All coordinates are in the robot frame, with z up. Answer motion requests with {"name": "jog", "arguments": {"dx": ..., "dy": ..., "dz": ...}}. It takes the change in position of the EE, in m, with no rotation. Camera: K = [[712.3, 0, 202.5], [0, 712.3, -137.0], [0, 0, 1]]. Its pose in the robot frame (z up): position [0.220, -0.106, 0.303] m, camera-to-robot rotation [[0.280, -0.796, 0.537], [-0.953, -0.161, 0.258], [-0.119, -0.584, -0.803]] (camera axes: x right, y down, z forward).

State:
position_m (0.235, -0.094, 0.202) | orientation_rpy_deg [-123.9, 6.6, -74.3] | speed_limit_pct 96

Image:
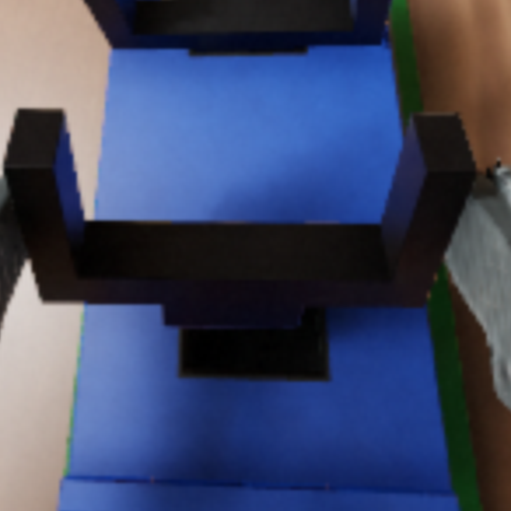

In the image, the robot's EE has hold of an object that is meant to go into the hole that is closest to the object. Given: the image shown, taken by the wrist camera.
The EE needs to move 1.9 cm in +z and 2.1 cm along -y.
{"name": "jog", "arguments": {"dx": 0.000, "dy": -0.021, "dz": 0.019}}
